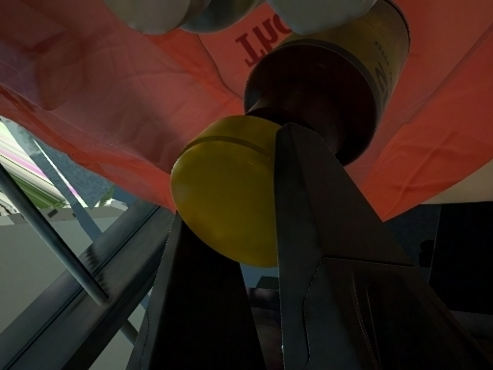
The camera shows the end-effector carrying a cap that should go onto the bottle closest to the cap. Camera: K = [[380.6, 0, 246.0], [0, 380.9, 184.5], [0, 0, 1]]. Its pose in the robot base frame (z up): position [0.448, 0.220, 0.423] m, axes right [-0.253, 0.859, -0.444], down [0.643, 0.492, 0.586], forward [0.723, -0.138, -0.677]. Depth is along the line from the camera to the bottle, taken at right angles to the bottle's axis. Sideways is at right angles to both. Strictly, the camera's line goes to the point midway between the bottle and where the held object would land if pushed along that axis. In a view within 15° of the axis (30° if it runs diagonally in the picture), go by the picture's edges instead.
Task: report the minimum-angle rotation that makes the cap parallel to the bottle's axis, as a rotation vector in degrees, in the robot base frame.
[0, -1, 0]
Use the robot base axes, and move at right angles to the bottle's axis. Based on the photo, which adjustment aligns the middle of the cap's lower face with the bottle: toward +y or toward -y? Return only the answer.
-y
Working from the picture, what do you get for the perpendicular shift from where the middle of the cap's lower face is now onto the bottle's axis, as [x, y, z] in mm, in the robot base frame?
[3.4, -0.7, 0.0]
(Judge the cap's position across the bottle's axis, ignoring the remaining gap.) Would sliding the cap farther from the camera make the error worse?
No
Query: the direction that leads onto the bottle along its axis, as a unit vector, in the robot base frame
[0.00, 0.00, -1.00]
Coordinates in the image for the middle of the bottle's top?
[277, 153]
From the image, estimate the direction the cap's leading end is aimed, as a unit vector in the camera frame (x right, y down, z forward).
[0.44, -0.60, 0.67]
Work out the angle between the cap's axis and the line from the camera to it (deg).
46 deg
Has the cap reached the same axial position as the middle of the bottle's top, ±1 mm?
No
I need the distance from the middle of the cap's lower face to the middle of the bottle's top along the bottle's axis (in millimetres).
17.7 mm
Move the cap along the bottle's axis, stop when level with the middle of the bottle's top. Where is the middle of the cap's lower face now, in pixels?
[282, 146]
